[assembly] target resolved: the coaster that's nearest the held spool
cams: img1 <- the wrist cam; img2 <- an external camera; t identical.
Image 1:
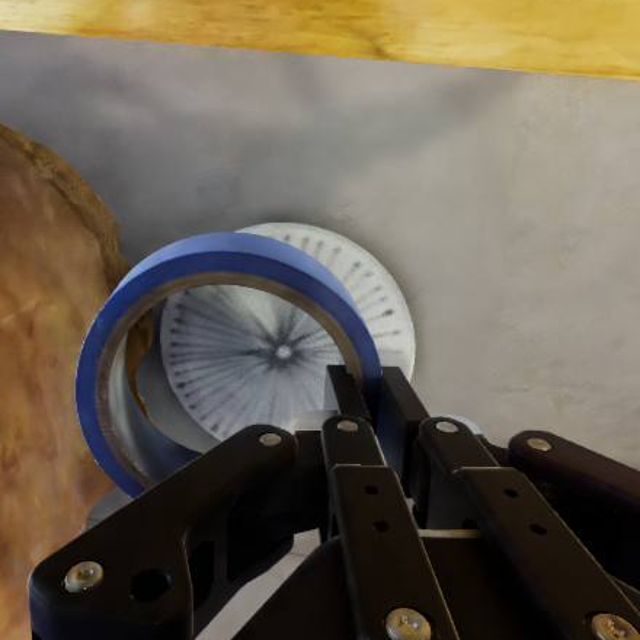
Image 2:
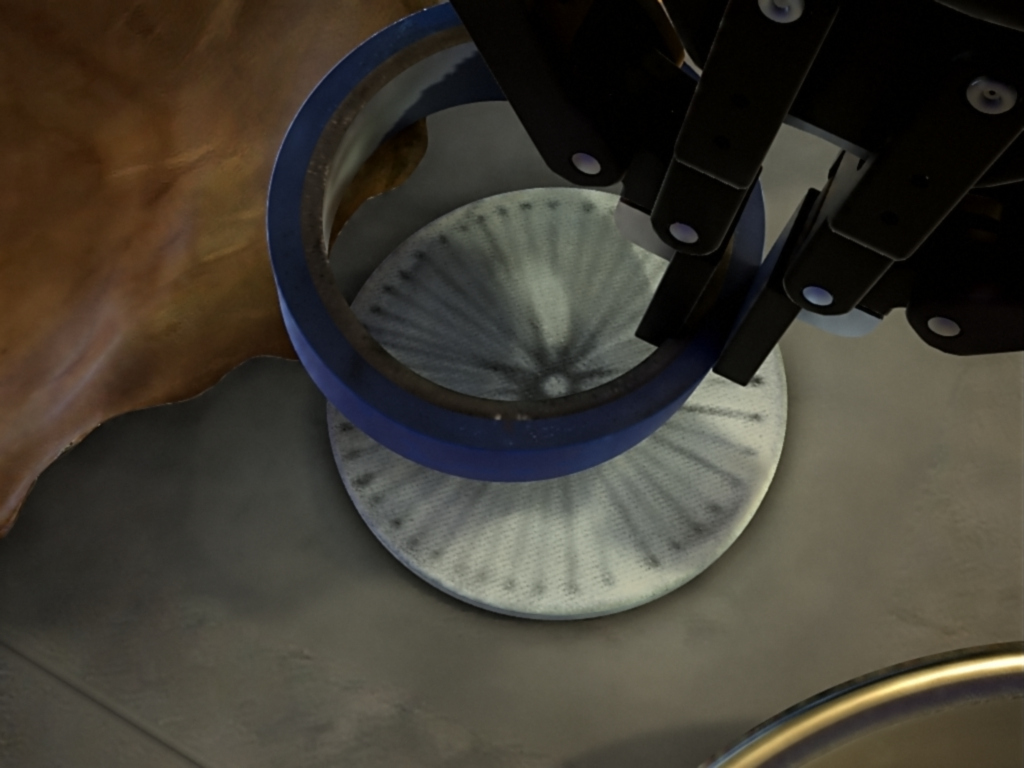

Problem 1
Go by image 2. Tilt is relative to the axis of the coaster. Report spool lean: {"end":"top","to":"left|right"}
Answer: {"end":"top","to":"right"}

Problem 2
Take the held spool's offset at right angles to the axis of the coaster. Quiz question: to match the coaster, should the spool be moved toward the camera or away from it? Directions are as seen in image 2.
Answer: Toward it

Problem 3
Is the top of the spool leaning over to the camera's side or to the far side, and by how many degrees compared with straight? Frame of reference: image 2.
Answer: To the camera's side, 4 degrees.

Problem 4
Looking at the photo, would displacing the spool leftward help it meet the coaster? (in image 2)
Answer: No

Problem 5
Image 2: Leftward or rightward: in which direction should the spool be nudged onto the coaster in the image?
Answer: Rightward

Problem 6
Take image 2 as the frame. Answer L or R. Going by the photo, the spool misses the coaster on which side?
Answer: L
